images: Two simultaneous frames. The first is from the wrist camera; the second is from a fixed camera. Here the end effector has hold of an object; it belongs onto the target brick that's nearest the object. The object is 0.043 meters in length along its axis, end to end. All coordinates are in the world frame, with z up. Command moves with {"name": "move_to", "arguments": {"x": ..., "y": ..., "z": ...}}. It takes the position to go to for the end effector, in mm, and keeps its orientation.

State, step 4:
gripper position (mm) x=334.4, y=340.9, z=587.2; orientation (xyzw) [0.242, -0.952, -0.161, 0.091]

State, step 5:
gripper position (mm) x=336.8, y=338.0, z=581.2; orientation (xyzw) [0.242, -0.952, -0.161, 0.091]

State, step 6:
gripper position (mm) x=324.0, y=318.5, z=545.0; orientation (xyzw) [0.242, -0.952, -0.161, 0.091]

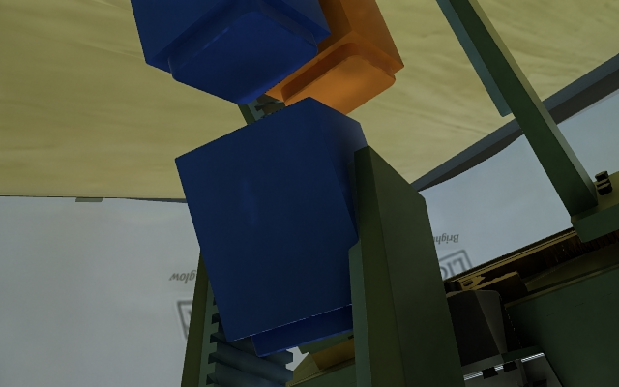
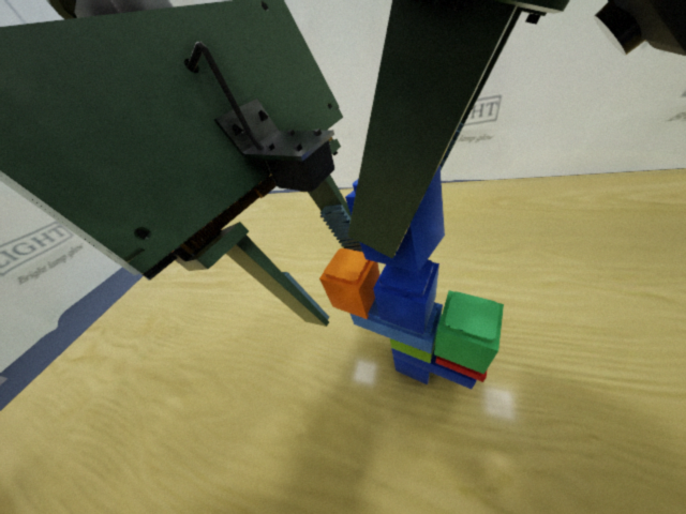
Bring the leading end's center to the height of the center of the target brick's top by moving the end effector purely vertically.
{"name": "move_to", "arguments": {"x": 324.0, "y": 318.5, "z": 525.0}}

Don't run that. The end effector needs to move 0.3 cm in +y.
{"name": "move_to", "arguments": {"x": 324.0, "y": 321.5, "z": 545.0}}
